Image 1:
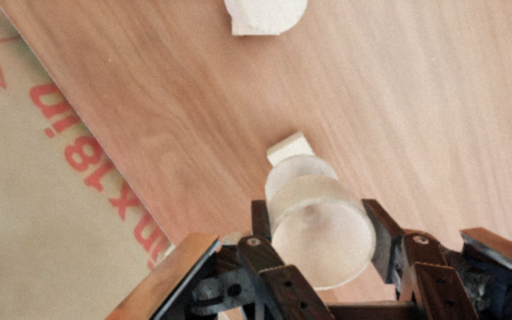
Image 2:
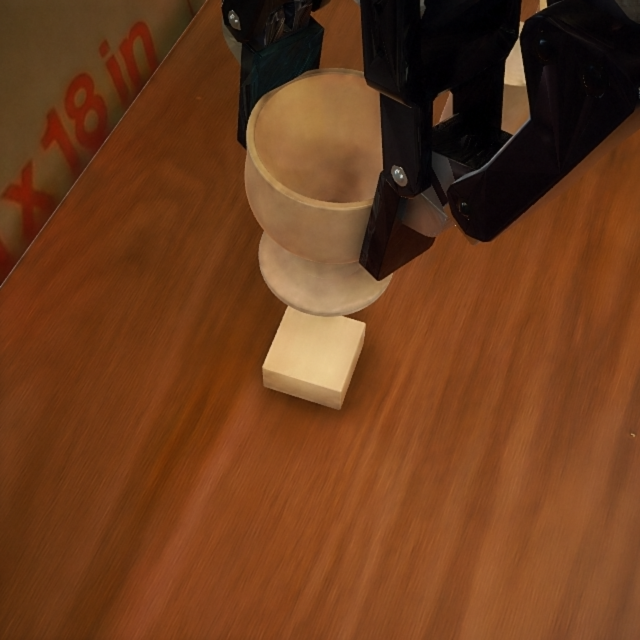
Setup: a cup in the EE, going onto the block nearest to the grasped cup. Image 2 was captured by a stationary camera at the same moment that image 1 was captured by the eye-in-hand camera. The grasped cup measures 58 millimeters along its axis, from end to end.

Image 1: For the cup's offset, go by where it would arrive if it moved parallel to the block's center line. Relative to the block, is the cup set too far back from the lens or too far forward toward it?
Too far forward toward the lens, 5 mm.
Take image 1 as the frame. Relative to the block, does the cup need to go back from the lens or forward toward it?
Back from the lens, 5 mm.
